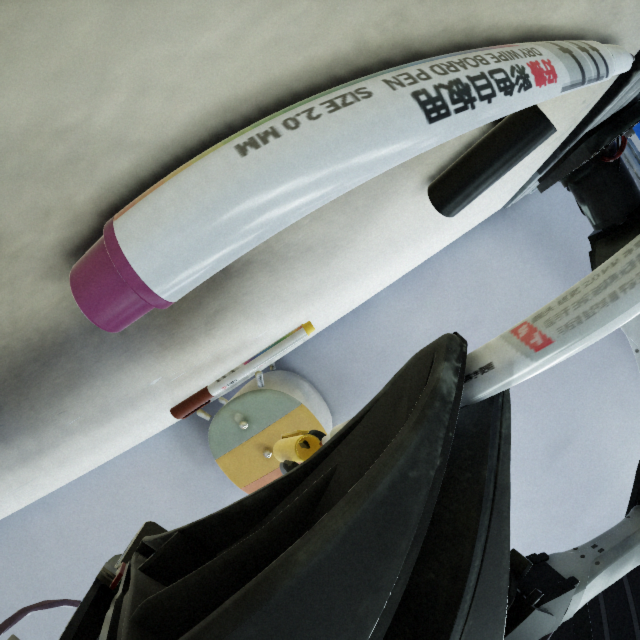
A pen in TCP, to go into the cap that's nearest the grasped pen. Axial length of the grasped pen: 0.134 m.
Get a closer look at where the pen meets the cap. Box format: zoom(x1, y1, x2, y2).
zoom(250, 400, 350, 500)
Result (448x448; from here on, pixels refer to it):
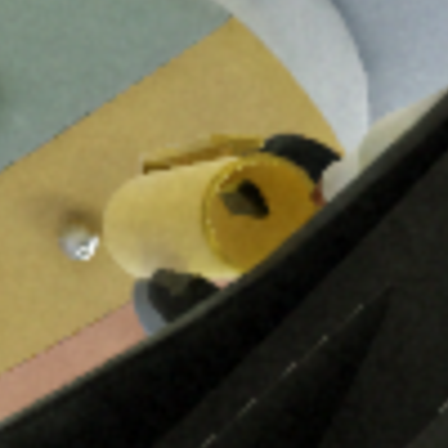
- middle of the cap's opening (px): (263, 215)
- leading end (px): (315, 198)
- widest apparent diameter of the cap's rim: 108 px
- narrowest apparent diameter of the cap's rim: 105 px
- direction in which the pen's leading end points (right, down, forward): [-0.49, 0.49, 0.72]
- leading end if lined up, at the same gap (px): (287, 212)
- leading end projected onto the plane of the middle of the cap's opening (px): (290, 201)
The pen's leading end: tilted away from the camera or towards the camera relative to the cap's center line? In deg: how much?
Can't tell exactly from this view: somewhere between 45° towards and 15° away. A closer look or another angle would help.
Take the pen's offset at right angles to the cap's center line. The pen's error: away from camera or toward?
Away from the camera.
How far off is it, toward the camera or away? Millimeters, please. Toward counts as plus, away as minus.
-2.6 mm
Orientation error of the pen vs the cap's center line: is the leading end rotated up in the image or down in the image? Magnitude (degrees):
Can't tell exactly from this view: probably between 31° up and 29° down. A closer look or another angle would help.
